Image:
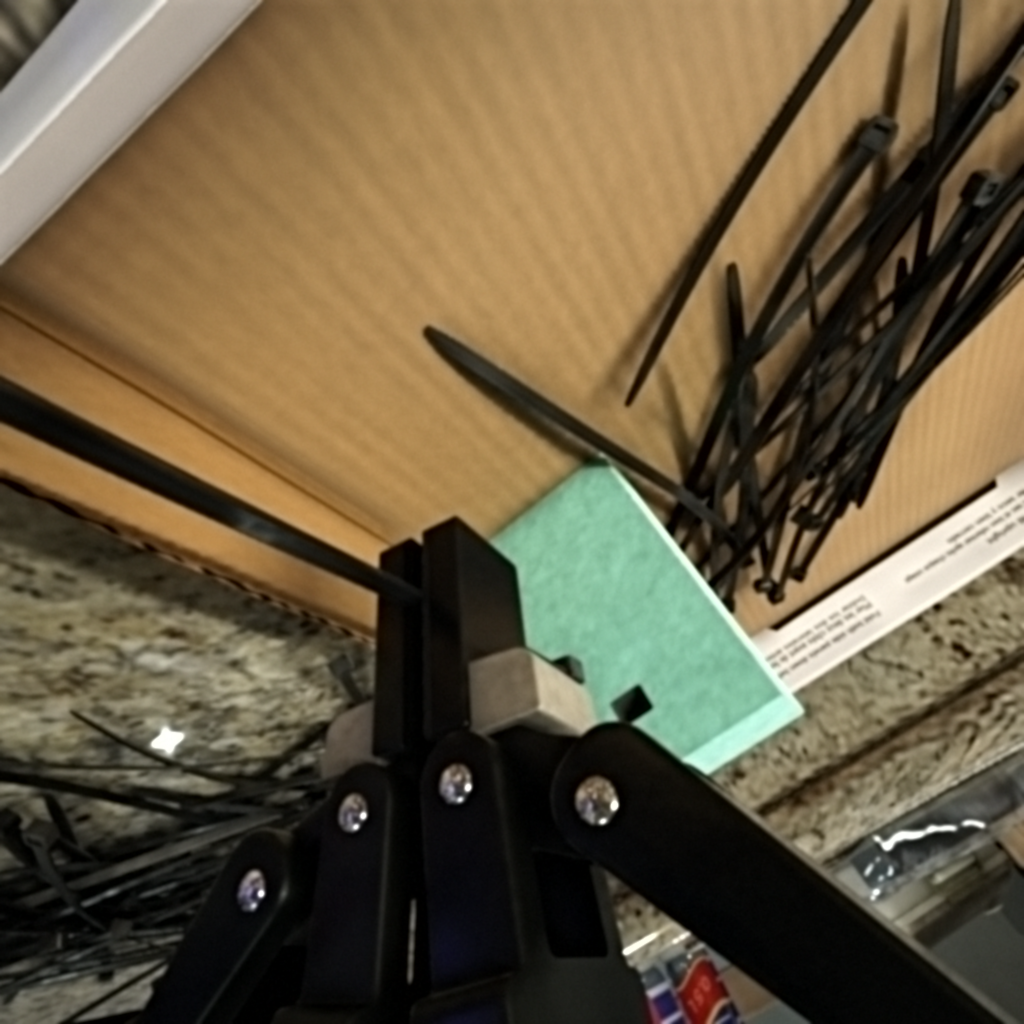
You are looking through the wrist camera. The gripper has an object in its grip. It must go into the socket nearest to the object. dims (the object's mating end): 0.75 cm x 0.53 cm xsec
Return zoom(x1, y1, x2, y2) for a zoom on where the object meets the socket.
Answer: zoom(530, 620, 690, 780)
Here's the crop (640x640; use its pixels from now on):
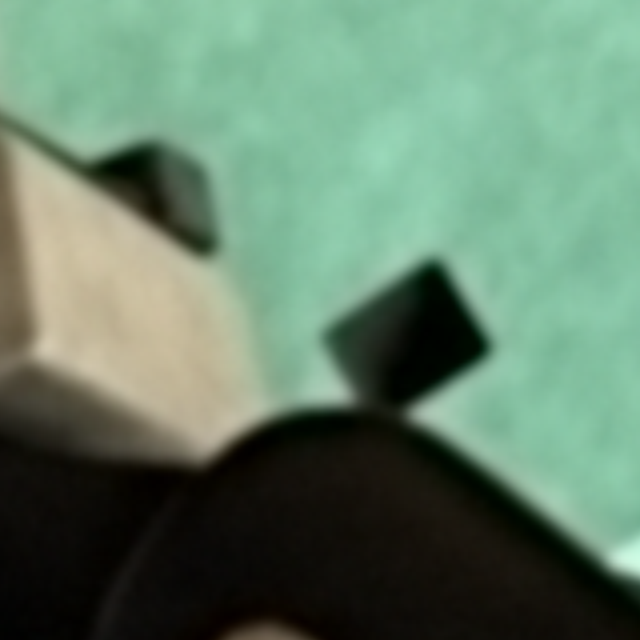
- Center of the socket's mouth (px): (406, 342)
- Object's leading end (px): (170, 231)
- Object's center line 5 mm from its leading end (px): (130, 209)
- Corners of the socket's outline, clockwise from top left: (323, 334), (435, 256), (492, 351), (376, 429)
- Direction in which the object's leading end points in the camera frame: [0.53, 0.44, 0.72]
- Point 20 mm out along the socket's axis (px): (285, 291)
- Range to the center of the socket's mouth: 17.4 cm
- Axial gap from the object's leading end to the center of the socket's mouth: 0.0297 m
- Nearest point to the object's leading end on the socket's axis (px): (217, 262)
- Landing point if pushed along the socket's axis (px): (363, 314)
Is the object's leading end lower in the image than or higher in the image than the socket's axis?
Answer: Higher
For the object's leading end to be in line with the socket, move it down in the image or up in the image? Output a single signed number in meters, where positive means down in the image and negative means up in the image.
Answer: 0.0006
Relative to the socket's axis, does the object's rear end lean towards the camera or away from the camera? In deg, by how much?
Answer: 3° away
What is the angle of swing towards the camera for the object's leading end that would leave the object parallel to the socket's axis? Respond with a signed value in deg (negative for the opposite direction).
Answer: -3
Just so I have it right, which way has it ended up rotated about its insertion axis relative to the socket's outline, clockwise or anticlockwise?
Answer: Clockwise
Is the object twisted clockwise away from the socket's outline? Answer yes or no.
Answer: Yes
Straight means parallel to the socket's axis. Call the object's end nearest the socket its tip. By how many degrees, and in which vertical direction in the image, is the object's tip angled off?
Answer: 3° down
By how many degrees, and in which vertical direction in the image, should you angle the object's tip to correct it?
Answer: 3° up
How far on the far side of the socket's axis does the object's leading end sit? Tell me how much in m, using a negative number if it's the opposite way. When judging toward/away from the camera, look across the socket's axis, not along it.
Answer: 0.0035
